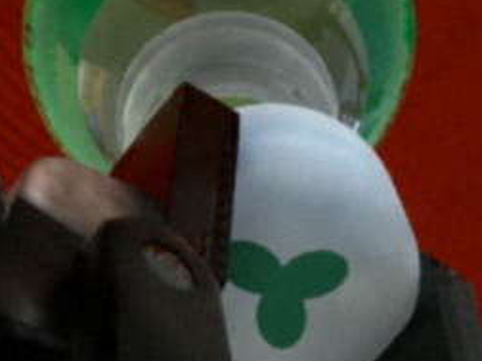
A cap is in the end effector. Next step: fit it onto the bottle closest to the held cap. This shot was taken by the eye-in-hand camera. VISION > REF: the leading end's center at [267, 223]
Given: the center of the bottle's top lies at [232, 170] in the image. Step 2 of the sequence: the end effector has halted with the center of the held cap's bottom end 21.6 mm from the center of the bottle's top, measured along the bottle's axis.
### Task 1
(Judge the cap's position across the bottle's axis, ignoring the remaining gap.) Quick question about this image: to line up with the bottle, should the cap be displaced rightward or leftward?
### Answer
It should be displaced leftward.
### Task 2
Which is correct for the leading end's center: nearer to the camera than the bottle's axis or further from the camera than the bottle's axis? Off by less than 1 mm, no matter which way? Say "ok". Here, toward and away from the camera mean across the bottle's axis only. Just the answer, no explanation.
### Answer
nearer
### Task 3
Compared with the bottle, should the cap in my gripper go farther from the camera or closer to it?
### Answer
It should go farther from the camera.
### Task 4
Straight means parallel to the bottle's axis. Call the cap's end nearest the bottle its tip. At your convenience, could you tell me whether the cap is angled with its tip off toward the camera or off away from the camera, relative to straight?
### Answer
Away
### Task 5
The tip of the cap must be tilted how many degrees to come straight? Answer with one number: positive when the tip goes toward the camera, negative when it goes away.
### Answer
+2°
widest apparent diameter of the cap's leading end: 259 px
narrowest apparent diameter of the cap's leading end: 236 px
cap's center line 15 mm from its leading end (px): [278, 280]
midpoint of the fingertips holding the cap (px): [270, 242]
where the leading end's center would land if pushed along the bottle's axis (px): [256, 152]
